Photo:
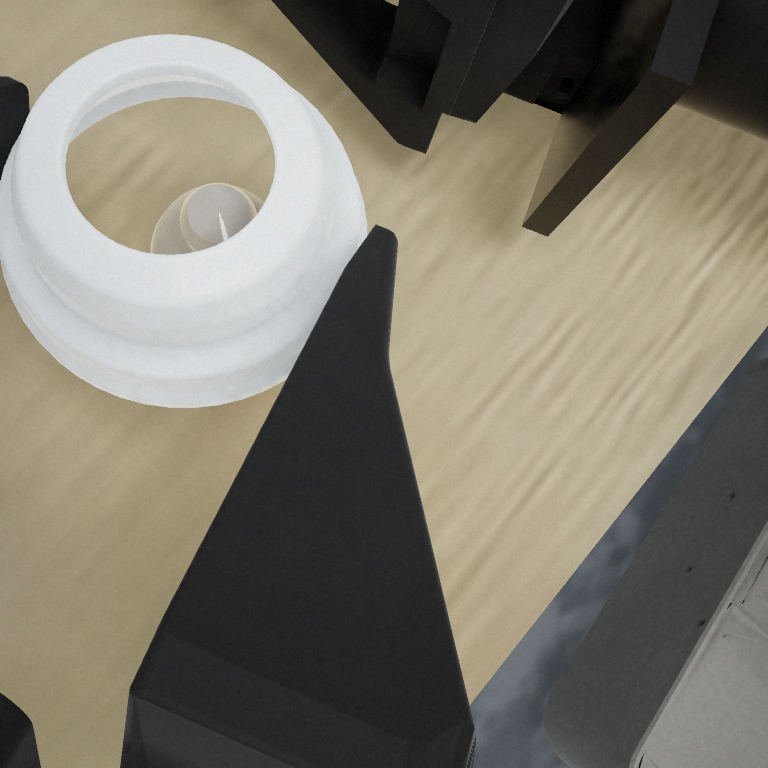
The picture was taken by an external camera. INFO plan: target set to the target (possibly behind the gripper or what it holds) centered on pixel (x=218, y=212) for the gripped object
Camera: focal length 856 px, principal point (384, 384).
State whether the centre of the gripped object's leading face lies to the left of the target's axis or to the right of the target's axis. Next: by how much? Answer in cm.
left, 0.5 cm
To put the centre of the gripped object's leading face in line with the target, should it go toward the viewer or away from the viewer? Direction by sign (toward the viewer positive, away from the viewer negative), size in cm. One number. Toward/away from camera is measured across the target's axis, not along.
-0.6
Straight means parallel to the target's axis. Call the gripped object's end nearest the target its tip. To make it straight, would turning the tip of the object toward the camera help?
No
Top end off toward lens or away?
away
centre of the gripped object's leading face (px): (190, 237)
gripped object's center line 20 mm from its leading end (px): (174, 171)
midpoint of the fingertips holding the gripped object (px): (197, 189)
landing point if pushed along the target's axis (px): (192, 249)
